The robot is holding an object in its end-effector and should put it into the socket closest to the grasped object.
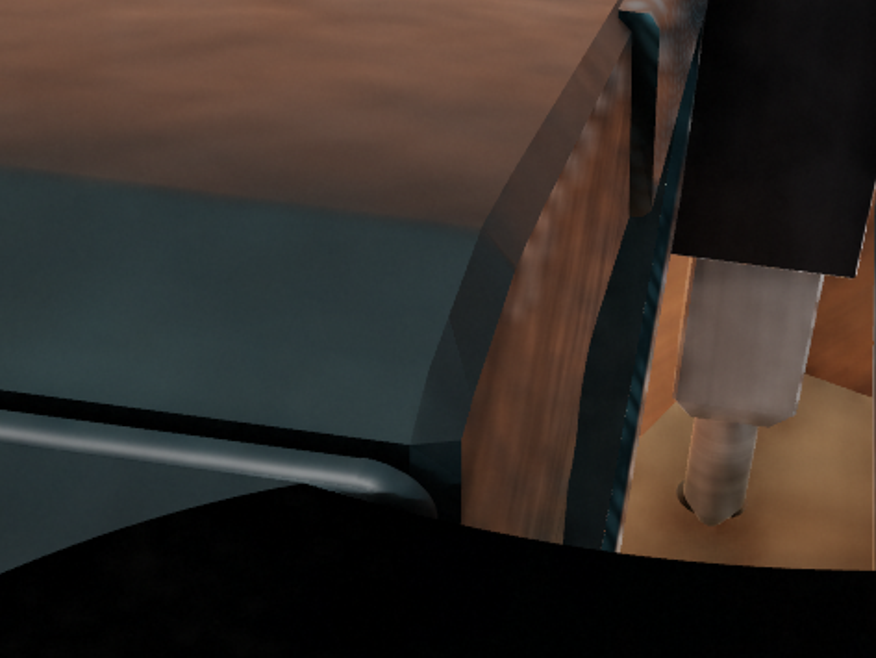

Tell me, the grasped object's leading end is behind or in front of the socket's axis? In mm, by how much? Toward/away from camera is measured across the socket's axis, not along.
6.4 mm in front

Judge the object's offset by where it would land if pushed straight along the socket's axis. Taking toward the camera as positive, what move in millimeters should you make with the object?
-6.4 mm

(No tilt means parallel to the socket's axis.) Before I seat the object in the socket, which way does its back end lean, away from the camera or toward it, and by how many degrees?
Toward the camera, by 9.7 degrees.
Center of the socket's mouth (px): [712, 496]
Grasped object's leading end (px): [710, 518]
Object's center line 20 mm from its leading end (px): [740, 339]
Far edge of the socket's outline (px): [715, 476]
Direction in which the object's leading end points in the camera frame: [-0.11, 0.88, 0.47]
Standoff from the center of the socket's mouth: 2.1 mm
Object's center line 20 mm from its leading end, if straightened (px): [746, 318]
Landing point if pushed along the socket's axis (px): [706, 537]
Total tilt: 9.7°
